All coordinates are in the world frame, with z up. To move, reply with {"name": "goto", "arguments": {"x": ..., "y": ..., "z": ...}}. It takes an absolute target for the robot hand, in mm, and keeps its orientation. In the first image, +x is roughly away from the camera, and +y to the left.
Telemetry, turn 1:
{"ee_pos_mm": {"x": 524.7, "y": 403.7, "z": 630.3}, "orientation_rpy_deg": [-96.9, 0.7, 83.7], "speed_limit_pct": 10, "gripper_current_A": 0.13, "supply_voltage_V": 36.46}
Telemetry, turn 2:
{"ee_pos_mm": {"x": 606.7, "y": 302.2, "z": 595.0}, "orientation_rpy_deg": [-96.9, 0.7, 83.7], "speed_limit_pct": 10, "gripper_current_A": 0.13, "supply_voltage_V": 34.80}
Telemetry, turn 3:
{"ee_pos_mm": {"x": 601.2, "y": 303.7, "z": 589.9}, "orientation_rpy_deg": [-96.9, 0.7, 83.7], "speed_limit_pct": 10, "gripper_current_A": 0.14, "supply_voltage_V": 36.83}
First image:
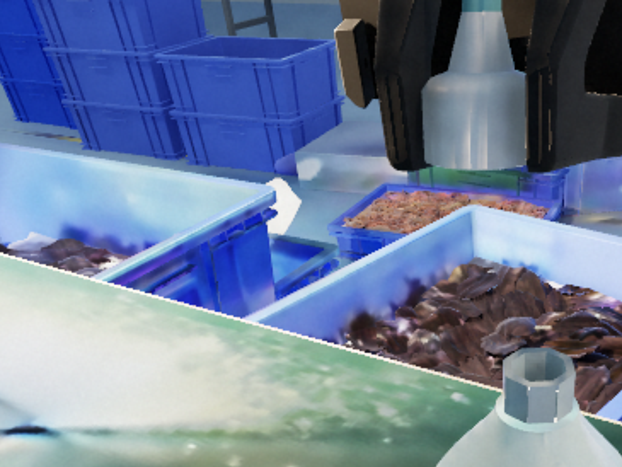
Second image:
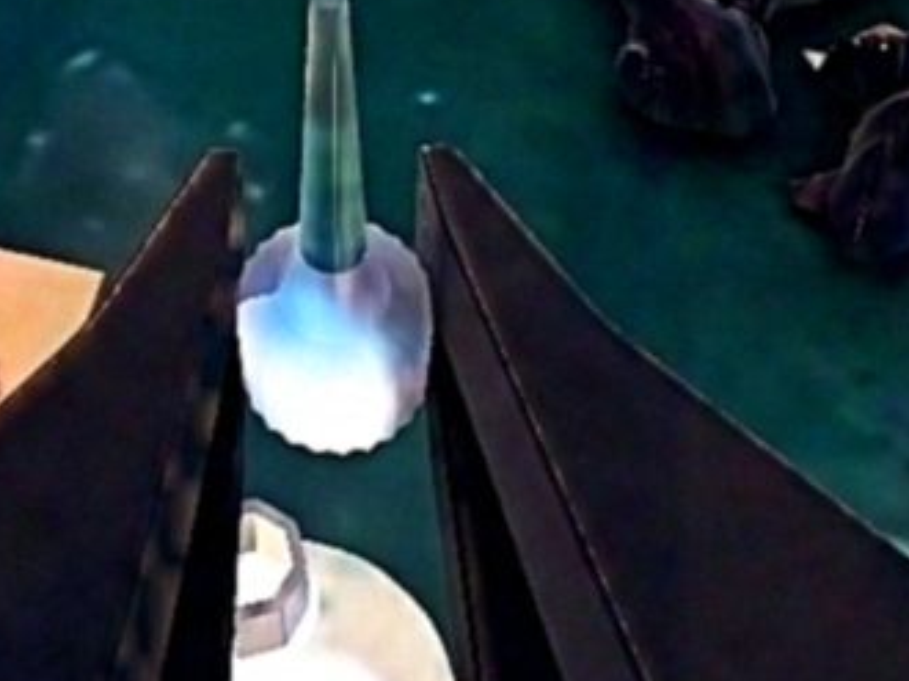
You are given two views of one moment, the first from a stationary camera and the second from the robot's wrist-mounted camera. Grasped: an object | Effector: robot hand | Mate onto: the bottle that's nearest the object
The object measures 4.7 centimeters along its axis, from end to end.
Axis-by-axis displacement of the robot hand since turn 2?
{"x": -5.5, "y": 1.5, "z": -5.1}
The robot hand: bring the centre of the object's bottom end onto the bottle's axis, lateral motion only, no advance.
{"name": "goto", "arguments": {"x": 599.6, "y": 294.4, "z": 589.9}}
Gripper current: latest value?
0.14 A
